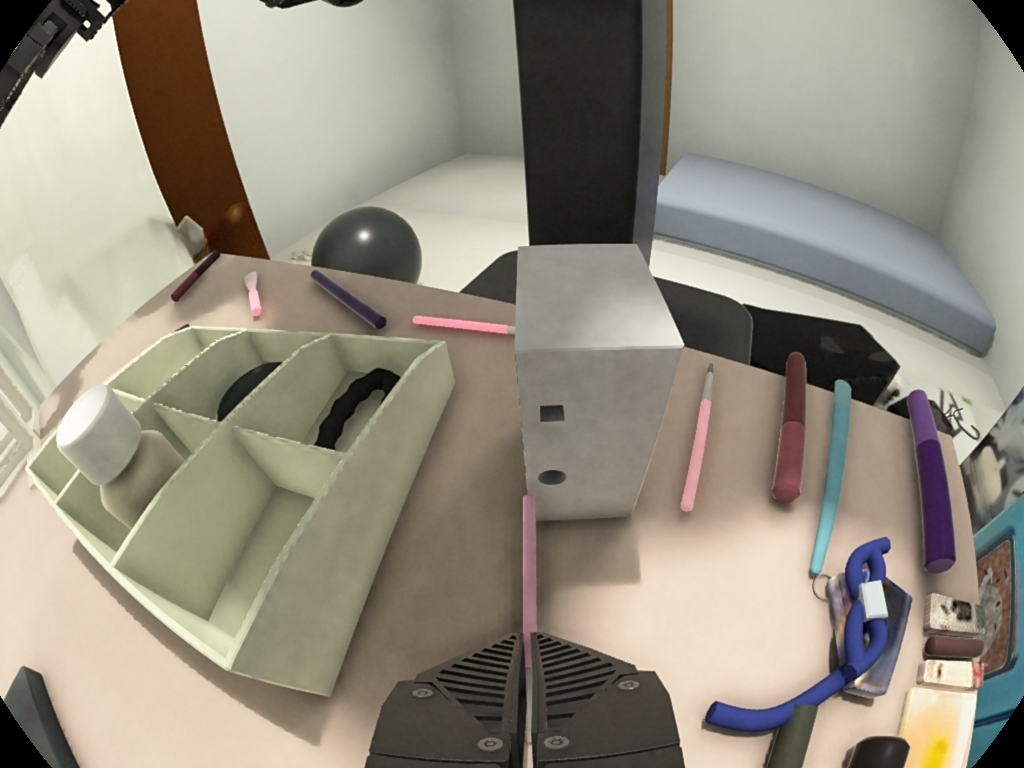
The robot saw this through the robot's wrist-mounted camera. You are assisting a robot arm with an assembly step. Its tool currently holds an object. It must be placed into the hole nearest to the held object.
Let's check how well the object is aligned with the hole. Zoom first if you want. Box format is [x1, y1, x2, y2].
[460, 460, 580, 580]
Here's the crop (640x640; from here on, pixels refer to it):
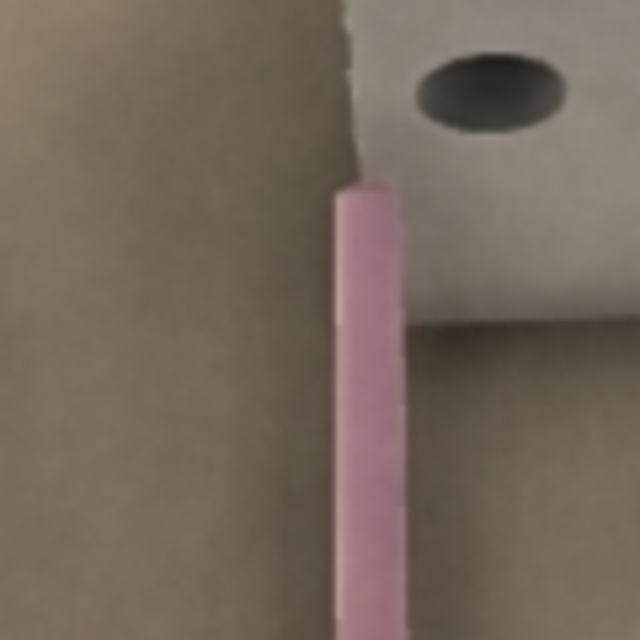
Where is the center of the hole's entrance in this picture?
(491, 94)
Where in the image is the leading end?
(367, 188)
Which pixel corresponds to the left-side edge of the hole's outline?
(414, 96)
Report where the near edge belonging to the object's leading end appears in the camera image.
(367, 179)
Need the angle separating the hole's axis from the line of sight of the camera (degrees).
58.1
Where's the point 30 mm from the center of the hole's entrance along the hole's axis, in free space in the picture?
(505, 518)
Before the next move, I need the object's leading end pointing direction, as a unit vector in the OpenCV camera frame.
[0.00, -0.86, 0.51]
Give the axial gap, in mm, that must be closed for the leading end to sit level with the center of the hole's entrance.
2.4 mm
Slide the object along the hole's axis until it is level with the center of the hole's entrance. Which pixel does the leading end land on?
(368, 158)
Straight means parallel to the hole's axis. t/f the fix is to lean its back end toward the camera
true
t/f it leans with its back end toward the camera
false
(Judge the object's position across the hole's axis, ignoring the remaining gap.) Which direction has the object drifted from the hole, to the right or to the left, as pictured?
It has drifted to the left.
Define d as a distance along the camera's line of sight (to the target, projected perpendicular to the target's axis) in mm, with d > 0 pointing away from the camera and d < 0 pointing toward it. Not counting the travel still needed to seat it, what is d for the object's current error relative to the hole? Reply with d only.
8.1
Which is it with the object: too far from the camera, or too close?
Too far from the camera, 8.1 mm.
